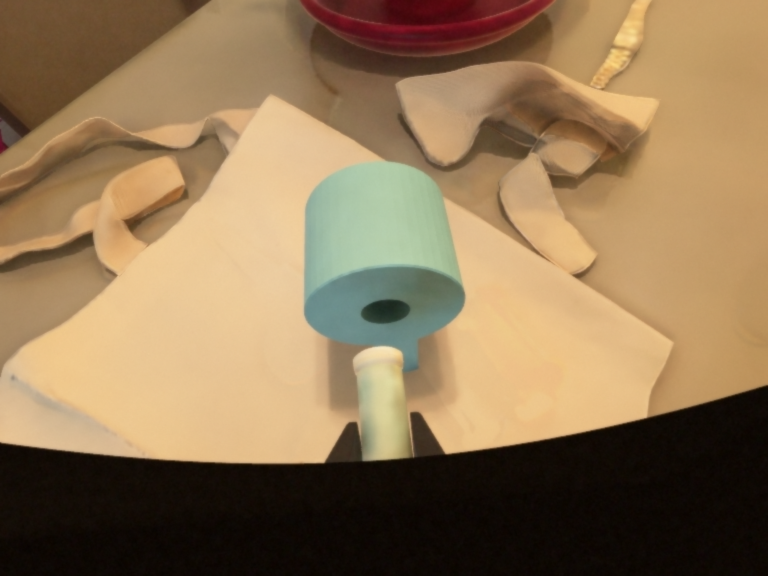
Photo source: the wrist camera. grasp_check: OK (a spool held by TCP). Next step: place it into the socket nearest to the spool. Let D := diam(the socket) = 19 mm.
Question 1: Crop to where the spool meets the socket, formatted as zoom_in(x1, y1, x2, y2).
zoom_in(250, 240, 510, 500)
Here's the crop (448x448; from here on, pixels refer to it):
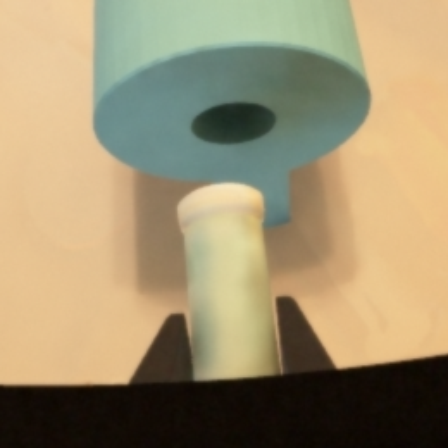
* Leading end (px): (219, 199)
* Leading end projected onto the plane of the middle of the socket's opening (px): (213, 130)
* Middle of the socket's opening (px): (233, 124)
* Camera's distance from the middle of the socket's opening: 16.1 cm
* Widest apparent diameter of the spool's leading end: 85 px
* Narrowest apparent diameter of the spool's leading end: 34 px
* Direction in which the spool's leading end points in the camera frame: [-0.10, -0.84, 0.54]
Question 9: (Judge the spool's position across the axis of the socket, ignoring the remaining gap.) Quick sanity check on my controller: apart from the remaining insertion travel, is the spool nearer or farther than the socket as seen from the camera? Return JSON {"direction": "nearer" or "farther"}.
{"direction": "farther"}
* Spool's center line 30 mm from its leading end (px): (234, 345)
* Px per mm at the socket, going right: 4.5
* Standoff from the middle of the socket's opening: 16.6 mm
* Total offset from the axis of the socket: 5.0 mm
